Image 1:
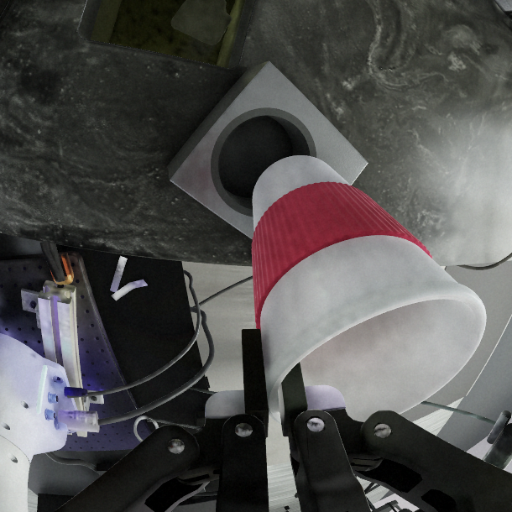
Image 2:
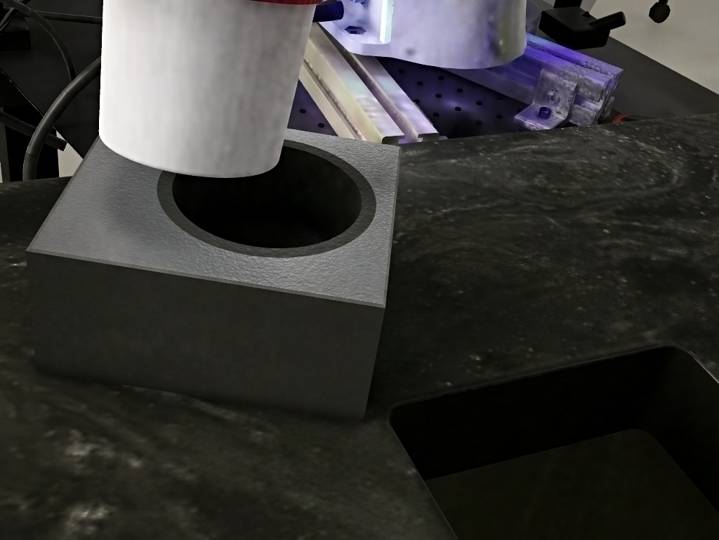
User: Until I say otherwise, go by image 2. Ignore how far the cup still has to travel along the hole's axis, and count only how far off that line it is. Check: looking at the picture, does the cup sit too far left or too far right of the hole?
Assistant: Too far left
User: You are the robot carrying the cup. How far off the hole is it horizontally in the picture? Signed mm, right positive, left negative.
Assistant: -30.6 mm
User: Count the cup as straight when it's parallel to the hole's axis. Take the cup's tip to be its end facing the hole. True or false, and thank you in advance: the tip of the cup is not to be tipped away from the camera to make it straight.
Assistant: False
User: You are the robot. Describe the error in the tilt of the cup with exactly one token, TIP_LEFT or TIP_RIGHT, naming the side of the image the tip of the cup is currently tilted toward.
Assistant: TIP_LEFT
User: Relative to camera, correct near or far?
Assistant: Near
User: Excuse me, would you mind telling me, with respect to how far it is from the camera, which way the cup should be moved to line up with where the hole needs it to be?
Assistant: Nearer the camera
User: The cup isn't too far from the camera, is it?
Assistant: Yes, it is.
